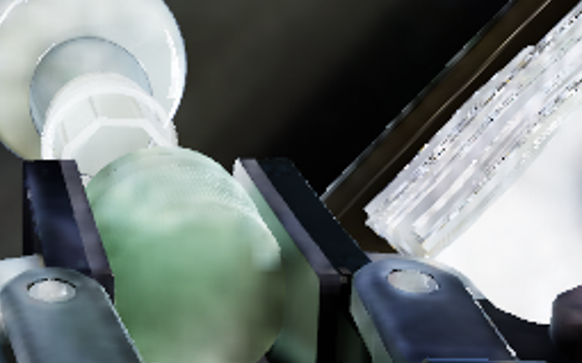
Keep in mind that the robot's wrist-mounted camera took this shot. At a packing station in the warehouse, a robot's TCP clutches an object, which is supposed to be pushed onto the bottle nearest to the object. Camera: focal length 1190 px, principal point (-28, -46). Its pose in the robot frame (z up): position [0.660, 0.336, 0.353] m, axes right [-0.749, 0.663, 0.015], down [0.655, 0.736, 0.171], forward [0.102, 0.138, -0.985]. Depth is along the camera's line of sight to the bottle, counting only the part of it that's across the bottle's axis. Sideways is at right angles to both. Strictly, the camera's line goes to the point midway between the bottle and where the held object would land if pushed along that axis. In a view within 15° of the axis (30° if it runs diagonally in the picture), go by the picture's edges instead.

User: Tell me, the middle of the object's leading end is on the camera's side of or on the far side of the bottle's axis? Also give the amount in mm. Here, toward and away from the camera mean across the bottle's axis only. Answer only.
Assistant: 4.2 mm to the camera's side

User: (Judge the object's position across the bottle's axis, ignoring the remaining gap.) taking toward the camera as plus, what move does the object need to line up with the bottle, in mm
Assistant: -4.2 mm

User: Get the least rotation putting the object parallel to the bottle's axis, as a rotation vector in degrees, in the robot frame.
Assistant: [3, 0, 0]

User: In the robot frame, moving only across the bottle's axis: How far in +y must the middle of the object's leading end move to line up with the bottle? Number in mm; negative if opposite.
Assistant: 3.2

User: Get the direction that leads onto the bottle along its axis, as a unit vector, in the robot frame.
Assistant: [0.00, 0.00, -1.00]

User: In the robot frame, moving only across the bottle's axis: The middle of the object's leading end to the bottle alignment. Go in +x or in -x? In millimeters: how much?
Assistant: 3.7 mm +x

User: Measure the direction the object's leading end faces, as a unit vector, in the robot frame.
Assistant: [0.00, -0.05, -1.00]

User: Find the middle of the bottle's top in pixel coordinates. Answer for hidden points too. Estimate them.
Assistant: (118, 173)

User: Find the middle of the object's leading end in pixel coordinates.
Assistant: (159, 230)

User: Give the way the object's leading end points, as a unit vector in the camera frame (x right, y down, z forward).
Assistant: [-0.05, -0.20, 0.98]

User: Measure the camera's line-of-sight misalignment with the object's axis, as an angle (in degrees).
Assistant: 27

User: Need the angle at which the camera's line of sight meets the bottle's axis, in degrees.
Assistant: 22

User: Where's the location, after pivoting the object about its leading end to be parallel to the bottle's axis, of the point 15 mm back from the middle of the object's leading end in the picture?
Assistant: (179, 278)

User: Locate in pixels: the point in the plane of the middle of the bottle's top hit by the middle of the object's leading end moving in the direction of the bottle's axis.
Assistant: (123, 145)
